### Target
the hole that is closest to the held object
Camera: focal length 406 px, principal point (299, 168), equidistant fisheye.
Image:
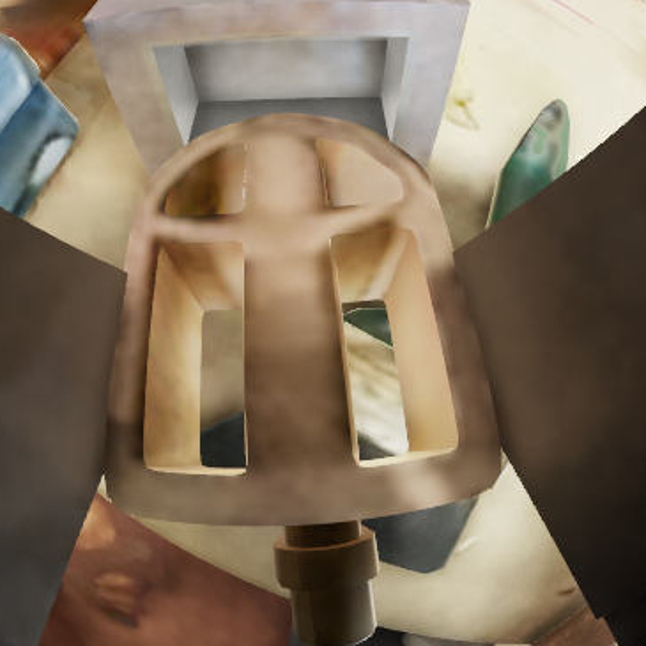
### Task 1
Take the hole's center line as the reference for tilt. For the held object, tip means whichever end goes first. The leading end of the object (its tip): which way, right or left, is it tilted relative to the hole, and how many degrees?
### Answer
Left, 4°

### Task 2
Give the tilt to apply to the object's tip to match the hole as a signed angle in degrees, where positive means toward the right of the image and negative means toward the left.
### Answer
+4°

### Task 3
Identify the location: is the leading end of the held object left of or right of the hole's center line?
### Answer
right

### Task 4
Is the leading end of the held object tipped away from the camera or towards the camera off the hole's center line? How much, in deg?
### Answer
away, 1°

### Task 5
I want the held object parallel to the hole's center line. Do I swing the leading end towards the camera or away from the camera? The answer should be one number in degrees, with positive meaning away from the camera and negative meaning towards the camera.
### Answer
-1

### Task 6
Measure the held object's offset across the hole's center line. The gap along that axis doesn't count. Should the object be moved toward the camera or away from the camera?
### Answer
toward the camera

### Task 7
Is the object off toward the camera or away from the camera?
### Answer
away from the camera

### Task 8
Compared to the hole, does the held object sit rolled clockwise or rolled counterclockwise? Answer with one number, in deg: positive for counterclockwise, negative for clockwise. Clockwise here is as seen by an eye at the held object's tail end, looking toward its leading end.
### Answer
-1

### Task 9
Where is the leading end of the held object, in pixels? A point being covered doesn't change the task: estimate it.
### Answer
(283, 162)

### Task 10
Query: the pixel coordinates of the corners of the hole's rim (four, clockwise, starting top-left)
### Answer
(151, 47), (408, 37), (390, 144), (185, 149)

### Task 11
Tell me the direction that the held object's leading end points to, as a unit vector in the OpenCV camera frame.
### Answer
[-0.06, -0.76, 0.65]

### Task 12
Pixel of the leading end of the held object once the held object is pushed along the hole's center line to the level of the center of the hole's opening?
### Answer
(284, 127)

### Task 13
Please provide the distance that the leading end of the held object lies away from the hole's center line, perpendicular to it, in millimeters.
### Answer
10.5 mm
